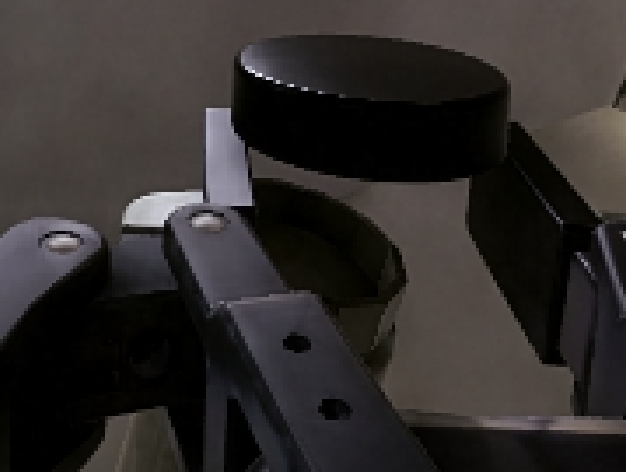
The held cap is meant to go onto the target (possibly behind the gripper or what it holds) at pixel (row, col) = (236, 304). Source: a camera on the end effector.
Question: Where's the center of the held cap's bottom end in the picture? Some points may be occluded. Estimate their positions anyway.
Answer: (364, 132)

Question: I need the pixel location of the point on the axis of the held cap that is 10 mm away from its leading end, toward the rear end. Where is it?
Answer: (367, 74)

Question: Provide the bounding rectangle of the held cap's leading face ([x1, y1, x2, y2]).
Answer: [230, 94, 506, 184]

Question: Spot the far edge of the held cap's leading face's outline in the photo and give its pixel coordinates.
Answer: (376, 96)

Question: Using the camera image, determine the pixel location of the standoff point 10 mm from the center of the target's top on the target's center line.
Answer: (319, 189)

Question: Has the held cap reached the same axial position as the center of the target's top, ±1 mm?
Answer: No

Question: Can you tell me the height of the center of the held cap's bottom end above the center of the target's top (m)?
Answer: 0.0271 m

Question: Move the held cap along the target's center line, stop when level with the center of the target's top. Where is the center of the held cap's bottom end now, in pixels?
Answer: (318, 269)

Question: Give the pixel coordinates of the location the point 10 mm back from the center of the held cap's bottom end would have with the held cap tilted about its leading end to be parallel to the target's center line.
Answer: (382, 79)

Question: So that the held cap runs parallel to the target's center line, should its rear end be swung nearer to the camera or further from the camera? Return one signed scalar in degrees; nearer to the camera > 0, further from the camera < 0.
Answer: +4

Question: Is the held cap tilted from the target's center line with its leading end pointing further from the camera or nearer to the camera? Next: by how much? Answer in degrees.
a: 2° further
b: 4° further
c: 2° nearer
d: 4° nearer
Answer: d

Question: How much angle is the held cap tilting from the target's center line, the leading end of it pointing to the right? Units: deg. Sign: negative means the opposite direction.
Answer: +14

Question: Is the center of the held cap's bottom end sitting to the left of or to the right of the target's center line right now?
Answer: Right

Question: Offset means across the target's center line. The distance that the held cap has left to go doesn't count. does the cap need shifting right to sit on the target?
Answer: no

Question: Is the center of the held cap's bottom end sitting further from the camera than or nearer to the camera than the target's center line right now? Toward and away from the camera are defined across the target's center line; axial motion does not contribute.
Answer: Nearer

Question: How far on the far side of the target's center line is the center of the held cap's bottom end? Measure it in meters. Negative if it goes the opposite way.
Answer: -0.0090
